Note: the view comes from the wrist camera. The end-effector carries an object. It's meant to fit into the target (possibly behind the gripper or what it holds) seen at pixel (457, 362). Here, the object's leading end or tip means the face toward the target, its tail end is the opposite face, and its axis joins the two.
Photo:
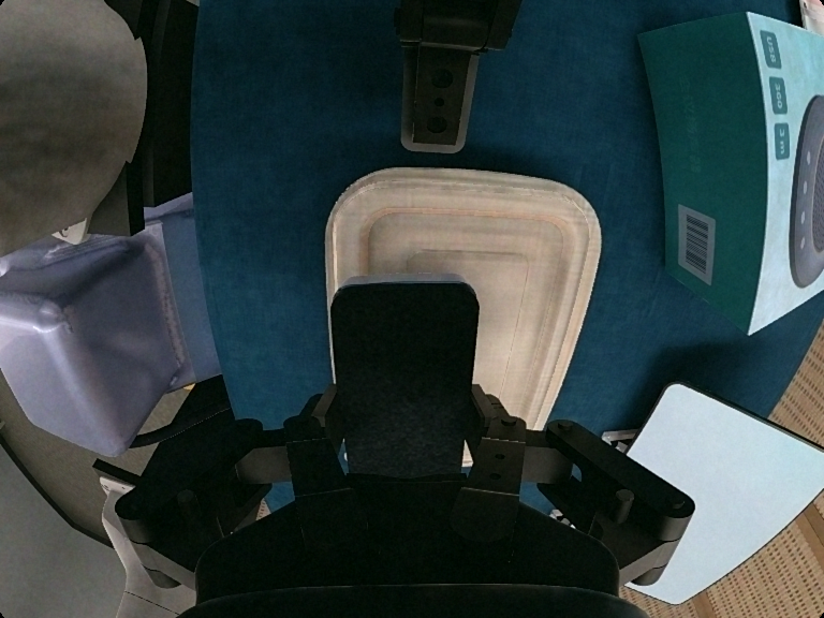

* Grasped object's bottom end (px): (404, 391)
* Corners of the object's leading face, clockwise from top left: (337, 272), (469, 272), (452, 471), (356, 472)
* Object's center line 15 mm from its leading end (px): (404, 410)
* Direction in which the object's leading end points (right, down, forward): [-0.03, -0.36, 0.93]
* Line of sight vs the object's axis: 34.3 degrees
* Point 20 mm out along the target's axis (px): (463, 388)
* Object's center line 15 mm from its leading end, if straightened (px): (404, 413)
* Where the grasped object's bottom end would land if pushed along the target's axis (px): (403, 372)
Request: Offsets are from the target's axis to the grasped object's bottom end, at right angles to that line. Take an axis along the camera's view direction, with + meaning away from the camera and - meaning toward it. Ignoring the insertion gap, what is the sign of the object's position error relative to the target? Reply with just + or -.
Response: +
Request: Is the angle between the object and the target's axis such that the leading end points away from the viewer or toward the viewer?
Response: Away
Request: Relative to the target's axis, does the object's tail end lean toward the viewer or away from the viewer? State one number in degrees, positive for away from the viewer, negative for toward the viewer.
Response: -7.5
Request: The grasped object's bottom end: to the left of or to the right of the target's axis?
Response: Left
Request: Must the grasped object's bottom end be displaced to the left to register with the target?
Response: No
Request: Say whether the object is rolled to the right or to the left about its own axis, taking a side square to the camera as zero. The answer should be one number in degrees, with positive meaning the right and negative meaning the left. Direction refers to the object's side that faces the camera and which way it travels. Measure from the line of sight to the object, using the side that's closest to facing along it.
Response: 0.4
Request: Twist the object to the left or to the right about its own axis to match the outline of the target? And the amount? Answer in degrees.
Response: 1.9 degrees right
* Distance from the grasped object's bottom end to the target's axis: 27.6 mm
